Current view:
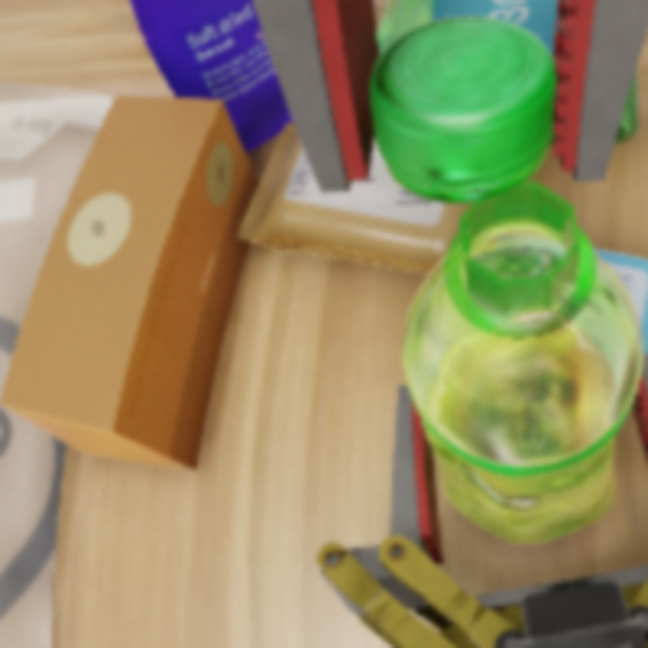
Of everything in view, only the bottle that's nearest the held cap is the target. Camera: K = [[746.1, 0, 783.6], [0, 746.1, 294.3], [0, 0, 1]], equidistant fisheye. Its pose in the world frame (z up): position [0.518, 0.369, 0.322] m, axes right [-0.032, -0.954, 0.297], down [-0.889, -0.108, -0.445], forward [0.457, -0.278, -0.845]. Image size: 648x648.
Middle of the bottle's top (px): x=519, y=232
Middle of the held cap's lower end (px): x=465, y=144
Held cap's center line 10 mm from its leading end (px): x=463, y=97
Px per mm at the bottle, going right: 5.1
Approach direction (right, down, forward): [-0.30, 0.44, 0.85]
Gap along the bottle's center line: 24 mm
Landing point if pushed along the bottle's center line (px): x=472, y=220
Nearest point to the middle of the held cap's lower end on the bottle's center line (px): x=519, y=156
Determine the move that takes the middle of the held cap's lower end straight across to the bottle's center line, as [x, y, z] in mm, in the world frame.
[-1.3, -9.5, 0.0]
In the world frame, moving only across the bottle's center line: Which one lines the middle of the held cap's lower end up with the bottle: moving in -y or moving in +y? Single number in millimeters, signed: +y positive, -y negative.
-10
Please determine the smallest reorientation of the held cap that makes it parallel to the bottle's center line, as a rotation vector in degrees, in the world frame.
[2, -10, 0]
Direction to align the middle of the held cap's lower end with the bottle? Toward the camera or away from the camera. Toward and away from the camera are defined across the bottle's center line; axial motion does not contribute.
Toward
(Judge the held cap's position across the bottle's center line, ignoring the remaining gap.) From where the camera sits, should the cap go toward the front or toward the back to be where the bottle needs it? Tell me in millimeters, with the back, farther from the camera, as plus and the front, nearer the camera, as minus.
-3 mm
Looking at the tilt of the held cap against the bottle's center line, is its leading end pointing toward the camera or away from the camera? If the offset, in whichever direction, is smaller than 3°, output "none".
Toward
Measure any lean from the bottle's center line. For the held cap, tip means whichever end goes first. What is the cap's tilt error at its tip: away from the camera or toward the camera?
The tip is off by 10° toward the camera.
